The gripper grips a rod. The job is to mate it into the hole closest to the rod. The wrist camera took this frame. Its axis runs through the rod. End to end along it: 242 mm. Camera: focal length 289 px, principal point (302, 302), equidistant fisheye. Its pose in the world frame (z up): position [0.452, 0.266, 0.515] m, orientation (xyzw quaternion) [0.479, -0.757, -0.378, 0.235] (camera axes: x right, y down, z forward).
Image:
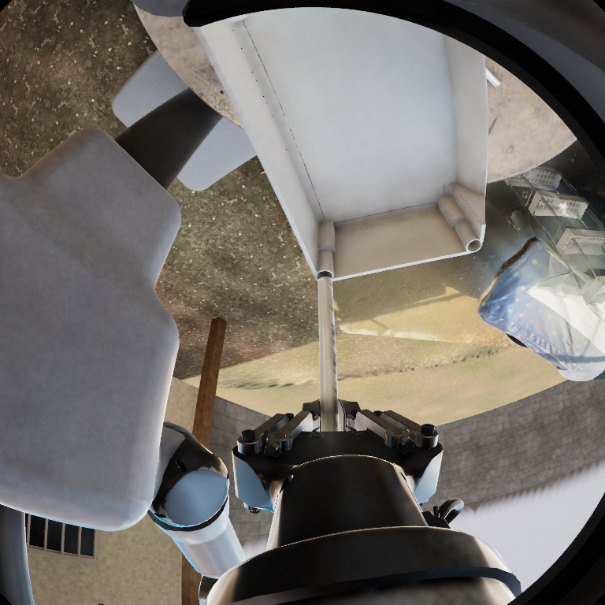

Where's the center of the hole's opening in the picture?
(324, 276)
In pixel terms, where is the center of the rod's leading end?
(325, 280)
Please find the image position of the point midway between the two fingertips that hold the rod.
(328, 401)
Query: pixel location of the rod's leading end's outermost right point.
(332, 280)
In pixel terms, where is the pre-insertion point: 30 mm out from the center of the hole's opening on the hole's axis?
(326, 300)
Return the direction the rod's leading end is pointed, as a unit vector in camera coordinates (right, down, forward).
[0.01, -0.83, 0.55]
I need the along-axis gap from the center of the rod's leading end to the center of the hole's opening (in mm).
2.6 mm
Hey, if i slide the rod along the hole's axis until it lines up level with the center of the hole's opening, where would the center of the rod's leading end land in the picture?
(324, 278)
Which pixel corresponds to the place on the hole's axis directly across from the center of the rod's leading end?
(324, 278)
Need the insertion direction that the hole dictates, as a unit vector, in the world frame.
[0.00, 0.00, -1.00]
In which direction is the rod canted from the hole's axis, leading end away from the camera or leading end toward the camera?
toward
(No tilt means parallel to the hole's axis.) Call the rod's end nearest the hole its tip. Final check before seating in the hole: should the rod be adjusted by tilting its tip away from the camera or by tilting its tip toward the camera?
It should be adjusted by tilting its tip 4° away from the camera.
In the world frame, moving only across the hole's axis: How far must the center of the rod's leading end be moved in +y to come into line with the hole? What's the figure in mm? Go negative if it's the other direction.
-1.2
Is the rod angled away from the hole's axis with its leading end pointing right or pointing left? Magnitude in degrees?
right, 1°
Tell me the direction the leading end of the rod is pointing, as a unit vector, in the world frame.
[0.06, -0.03, -1.00]
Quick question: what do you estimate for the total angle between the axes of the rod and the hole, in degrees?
4°
